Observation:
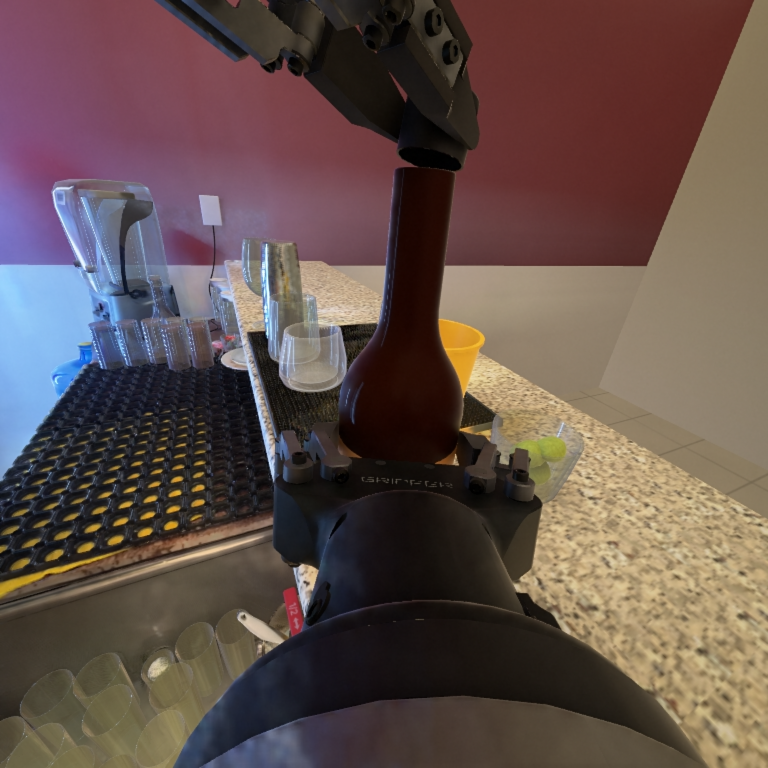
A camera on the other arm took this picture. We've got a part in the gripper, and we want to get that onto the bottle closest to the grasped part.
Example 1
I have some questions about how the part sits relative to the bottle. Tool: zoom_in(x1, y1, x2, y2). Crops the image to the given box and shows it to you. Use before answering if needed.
zoom_in(380, 90, 500, 210)
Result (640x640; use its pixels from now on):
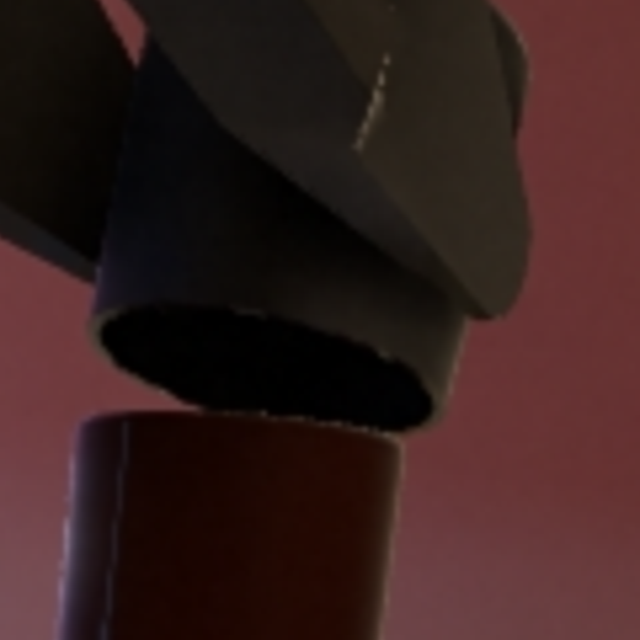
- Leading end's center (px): (265, 375)
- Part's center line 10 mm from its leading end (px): (296, 237)
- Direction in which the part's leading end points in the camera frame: [-0.21, 0.92, 0.33]
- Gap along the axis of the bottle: 0.0042 m
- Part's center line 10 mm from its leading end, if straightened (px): (281, 229)
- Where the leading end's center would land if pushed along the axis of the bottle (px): (259, 433)

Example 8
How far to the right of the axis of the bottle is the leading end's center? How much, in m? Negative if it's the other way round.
0.0017

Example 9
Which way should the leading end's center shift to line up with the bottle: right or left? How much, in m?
Left, 0.0017 m

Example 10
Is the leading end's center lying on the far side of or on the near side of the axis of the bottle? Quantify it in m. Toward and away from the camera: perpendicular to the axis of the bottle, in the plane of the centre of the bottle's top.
Hard to tell from this view: probably between 0.0080 m to the near side and 0.0100 m to the far side. I'd look again from closer, or from another side.

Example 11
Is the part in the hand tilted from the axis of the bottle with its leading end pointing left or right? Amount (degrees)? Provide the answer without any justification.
Left, 8°

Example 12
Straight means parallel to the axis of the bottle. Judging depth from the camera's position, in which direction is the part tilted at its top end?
Away from the camera's position

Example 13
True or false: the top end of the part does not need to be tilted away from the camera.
True
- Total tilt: 11°
